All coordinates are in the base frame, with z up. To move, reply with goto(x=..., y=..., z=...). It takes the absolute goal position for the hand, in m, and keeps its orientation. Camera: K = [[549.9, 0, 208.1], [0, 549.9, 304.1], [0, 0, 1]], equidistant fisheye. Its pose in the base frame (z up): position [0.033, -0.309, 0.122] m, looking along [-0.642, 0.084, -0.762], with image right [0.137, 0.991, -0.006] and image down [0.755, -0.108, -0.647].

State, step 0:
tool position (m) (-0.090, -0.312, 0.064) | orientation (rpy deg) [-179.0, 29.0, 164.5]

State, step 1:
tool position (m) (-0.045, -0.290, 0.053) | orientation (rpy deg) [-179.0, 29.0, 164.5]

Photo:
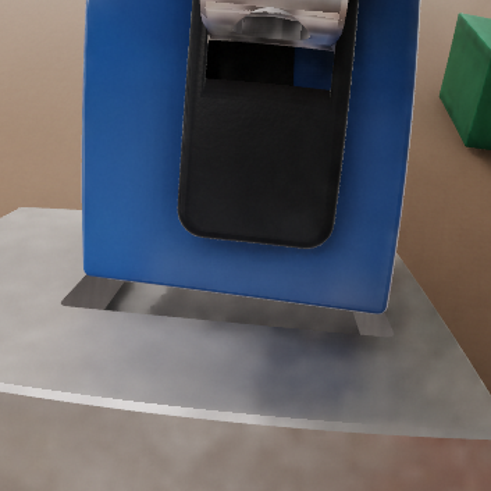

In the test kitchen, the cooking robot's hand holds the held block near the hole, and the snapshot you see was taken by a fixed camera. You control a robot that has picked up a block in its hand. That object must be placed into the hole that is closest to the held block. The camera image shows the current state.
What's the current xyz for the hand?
(-0.045, -0.290, 0.053)
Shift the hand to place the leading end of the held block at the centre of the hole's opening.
goto(x=-0.045, y=-0.293, z=0.050)
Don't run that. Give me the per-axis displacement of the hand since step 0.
(0.045, 0.022, -0.011)
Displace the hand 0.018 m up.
goto(x=-0.045, y=-0.290, z=0.071)
